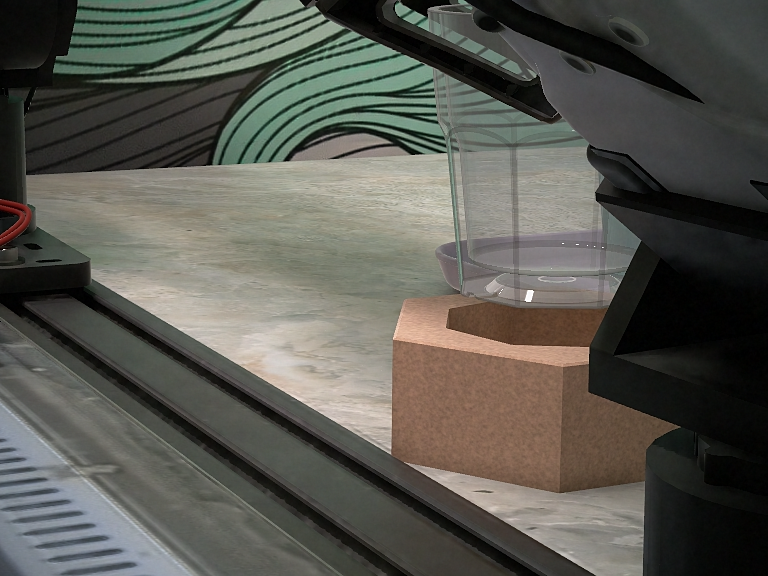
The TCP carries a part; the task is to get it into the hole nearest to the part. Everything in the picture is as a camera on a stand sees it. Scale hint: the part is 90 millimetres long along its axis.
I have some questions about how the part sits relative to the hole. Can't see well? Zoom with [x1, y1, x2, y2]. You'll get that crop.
[318, 0, 768, 450]
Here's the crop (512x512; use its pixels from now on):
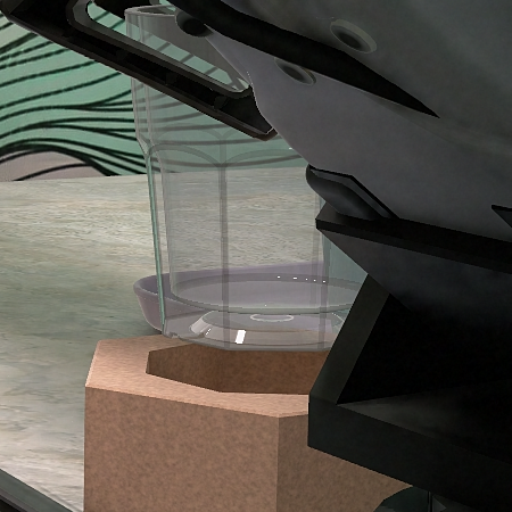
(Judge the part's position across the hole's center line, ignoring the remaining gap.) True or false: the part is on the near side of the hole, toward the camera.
False
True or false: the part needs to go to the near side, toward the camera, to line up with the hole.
True
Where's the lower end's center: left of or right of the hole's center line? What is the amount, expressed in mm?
1.1 mm left
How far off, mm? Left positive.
1.1 mm
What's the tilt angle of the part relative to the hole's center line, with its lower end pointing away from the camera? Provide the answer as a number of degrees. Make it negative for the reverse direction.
0
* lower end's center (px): (271, 330)
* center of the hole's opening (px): (274, 365)
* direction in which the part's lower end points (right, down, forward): [0.00, 0.98, 0.20]
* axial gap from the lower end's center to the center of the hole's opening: 2.7 mm
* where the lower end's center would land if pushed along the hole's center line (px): (271, 340)
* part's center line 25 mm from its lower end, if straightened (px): (274, 243)
